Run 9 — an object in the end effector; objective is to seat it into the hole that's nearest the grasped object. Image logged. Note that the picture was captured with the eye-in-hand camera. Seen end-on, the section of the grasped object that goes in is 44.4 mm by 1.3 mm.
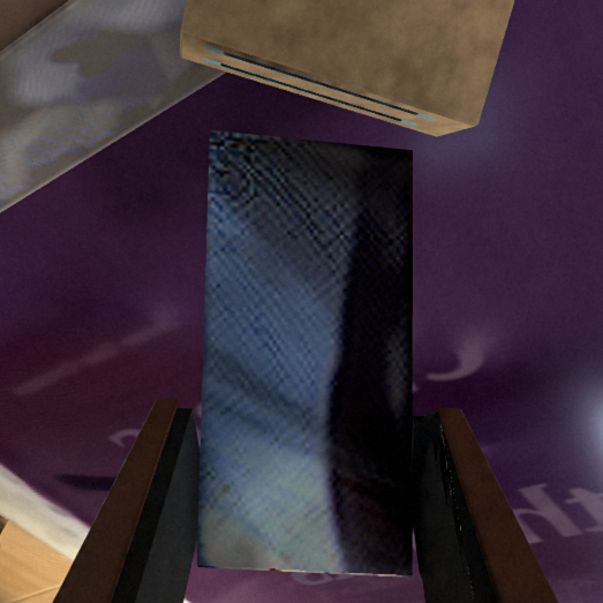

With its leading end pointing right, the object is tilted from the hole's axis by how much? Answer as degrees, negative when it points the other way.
-12
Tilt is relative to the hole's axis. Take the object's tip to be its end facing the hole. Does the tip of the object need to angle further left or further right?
Further right
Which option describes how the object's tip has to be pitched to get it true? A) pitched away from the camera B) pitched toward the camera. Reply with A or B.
B
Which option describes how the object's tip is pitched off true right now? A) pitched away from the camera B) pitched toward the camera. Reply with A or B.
A
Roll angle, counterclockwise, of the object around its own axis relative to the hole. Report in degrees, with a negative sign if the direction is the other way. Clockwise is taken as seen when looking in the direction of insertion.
8
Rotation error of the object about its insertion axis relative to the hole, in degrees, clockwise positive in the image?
-8
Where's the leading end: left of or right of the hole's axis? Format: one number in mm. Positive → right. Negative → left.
0
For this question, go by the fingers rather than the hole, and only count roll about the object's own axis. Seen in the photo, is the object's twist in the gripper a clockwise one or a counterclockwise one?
It's a clockwise twist.
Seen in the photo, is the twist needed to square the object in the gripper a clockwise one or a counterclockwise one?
It's a counterclockwise twist.
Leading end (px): (312, 138)
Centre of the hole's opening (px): (324, 85)
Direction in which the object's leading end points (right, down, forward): [0.04, -0.99, 0.16]
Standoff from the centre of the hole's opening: 12 mm
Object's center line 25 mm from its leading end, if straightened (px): (284, 250)
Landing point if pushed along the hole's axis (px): (325, 84)
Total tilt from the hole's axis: 20°
